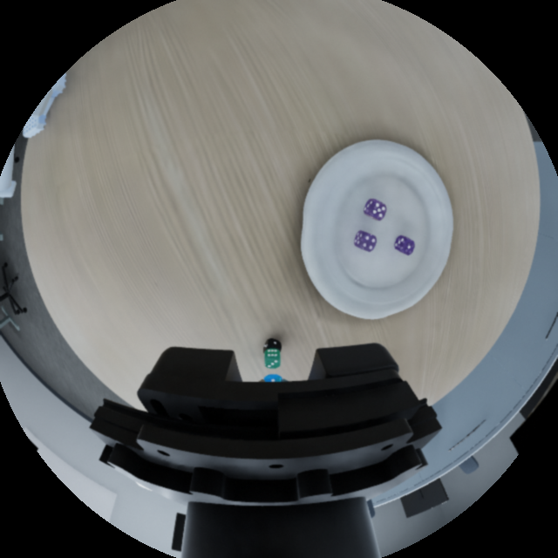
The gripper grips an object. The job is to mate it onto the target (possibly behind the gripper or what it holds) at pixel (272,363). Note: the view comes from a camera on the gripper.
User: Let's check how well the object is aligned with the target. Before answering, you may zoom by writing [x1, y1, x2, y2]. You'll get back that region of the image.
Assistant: [220, 320, 320, 420]
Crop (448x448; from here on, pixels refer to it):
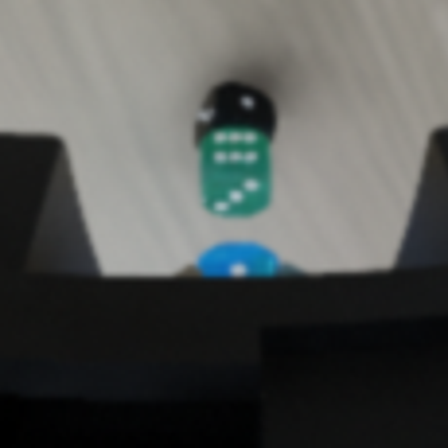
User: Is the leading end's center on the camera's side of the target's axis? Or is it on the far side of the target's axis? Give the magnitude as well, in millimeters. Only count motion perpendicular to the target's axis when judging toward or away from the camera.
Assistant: camera's side, 3.4 mm
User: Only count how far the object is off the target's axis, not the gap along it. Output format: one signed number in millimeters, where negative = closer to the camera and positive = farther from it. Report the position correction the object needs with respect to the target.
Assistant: 3.4
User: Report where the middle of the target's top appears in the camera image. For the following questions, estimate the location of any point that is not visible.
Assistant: (236, 196)
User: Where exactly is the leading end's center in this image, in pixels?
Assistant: (237, 264)
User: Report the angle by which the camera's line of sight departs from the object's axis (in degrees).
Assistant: 49.7°
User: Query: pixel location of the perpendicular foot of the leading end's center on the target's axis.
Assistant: (239, 276)
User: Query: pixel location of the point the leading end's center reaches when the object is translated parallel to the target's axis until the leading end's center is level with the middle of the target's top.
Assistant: (235, 184)
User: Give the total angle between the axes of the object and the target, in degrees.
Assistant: 0.8°
